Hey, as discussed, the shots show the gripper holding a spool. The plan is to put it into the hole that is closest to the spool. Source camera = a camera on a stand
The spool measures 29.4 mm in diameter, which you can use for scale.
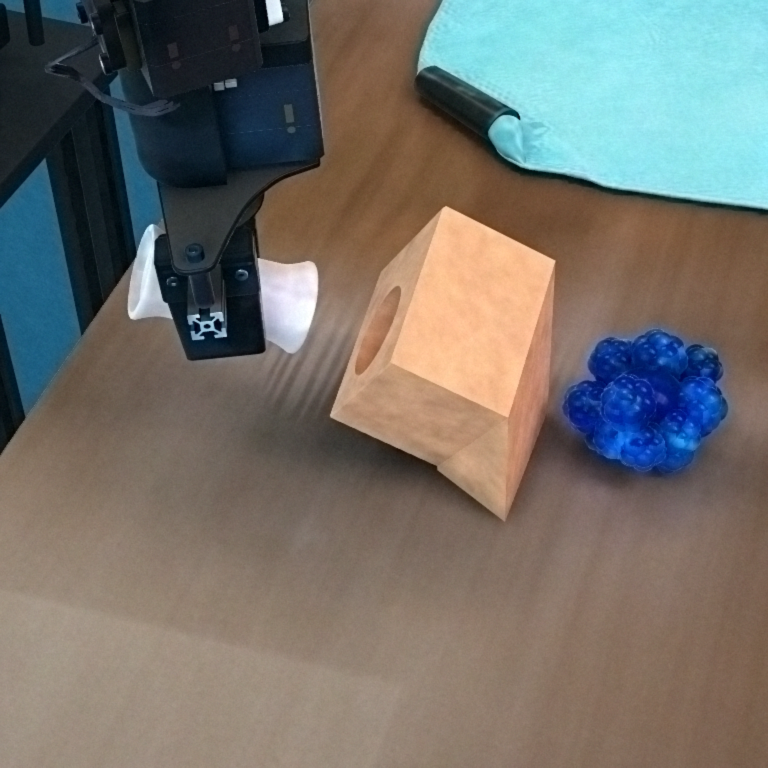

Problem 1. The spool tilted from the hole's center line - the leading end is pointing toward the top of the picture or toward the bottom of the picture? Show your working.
Leading end at [302, 307]
50 mm back along its center line: [147, 272]
If it were straight, that would be at [156, 239]
The difference has a component of 34.2 px toward the bottom of the picture
At about 3.28 px/mm, that's 34.2 / 3.28 = 10.4 mm
Its rear end leans asin(10.4 / 50) = 12° that way, so its leading end points toward the top of the picture
Final answer: up
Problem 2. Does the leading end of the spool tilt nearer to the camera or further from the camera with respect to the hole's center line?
further
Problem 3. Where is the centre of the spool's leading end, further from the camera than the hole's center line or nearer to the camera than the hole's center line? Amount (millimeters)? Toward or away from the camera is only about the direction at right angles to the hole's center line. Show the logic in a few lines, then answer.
Leading end at [302, 307], hole at [377, 330]
Gap along the axis ≈ 20.8 mm
Pushed straight in, it lands at [361, 335]
Its miss has a component of 12.6 px further from the camera
Scale that way ≈ 0.64 px/mm
Offset = 12.6 / 0.64 = 19.7 mm
Final answer: 19.7 mm further
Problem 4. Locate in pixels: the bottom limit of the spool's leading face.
[291, 353]
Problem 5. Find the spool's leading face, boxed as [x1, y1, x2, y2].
[286, 262, 318, 353]
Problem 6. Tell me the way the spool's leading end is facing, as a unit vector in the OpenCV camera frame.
[0.93, 0.20, 0.32]
